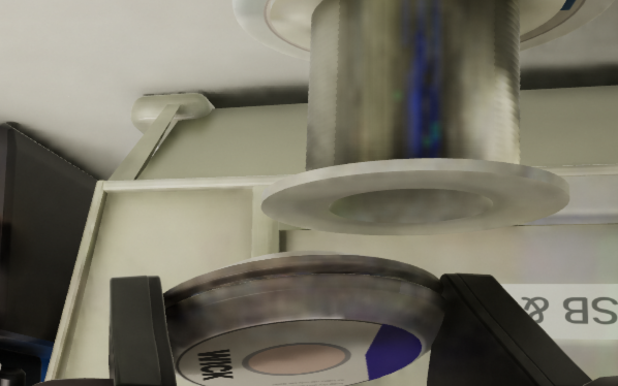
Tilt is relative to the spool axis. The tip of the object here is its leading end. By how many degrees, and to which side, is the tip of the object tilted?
7° to the left

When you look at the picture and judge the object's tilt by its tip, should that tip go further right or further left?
The tip should go further right.

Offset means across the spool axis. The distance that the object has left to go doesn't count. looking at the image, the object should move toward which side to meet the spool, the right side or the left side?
the right side

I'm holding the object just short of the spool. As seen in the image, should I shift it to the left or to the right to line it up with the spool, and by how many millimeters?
To the right, 16.5 mm

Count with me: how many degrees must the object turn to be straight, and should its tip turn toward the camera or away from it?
12 degrees, toward the camera.
